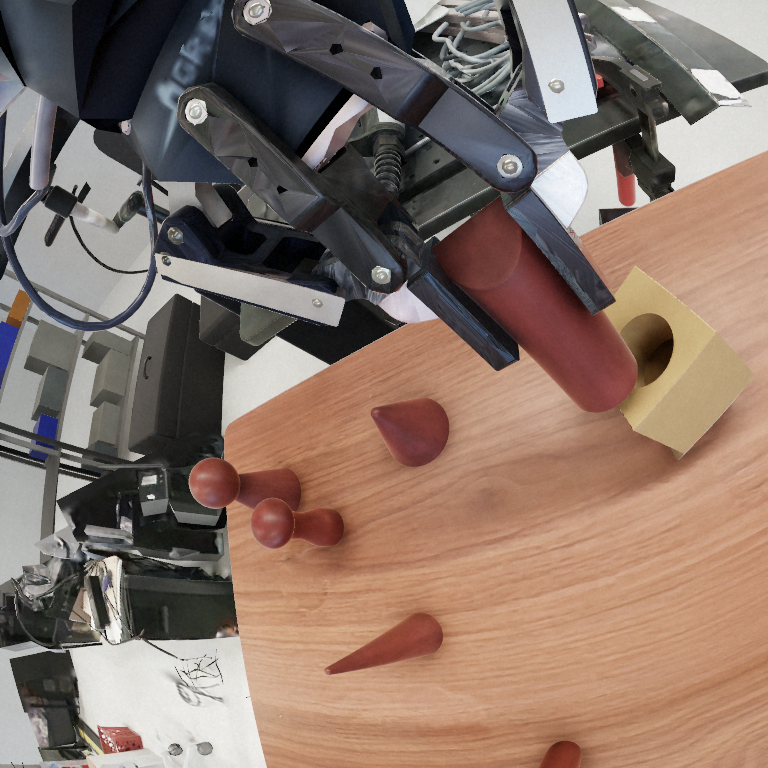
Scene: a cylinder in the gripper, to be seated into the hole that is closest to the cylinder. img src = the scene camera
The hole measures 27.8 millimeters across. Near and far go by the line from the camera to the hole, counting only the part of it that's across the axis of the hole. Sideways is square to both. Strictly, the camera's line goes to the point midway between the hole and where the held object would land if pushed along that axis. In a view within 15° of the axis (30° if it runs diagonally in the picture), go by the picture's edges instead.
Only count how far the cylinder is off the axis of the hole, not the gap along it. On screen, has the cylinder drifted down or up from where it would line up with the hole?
Down
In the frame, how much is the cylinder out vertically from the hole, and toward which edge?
16 mm, toward the bottom edge
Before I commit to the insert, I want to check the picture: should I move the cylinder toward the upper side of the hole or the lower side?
Move it toward the upper side in the picture.
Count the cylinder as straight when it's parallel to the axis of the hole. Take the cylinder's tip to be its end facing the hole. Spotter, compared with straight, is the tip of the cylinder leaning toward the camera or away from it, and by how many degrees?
Away from the camera, 4°
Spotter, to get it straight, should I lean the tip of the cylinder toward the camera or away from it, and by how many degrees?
Toward the camera, 4°
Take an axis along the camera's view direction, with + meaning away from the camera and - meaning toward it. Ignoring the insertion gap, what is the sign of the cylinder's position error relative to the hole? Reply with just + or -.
+
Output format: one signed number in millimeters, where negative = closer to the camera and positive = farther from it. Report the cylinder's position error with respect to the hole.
3
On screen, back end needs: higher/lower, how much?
Lower, 16°
